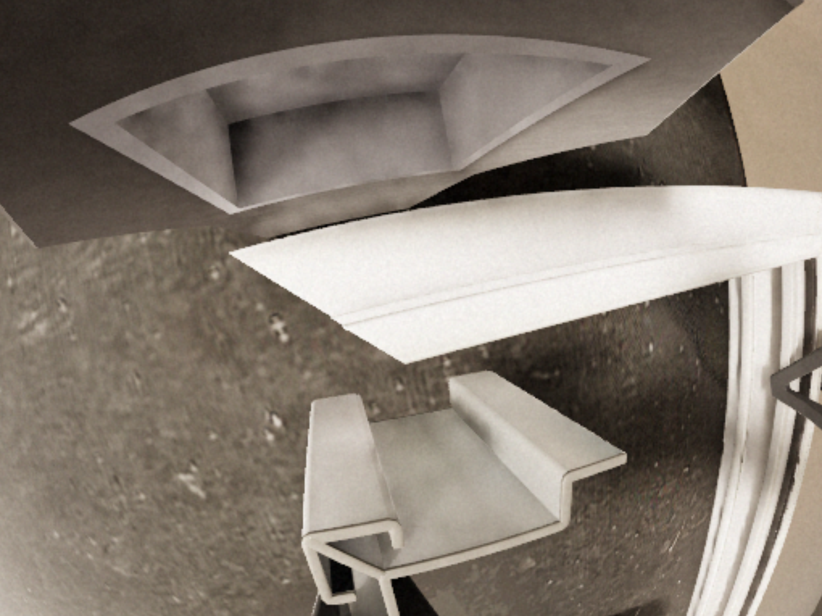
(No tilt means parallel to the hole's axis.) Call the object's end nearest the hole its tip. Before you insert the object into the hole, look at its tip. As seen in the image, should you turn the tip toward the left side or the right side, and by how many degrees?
The left side, 5 degrees

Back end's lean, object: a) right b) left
b

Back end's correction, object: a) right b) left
a

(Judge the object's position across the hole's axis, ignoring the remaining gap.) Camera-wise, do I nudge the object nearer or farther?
nearer

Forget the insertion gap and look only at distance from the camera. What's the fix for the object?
Move it toward the camera.

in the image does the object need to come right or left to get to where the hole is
left

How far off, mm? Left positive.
-3 mm

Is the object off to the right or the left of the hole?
It's off to the right.
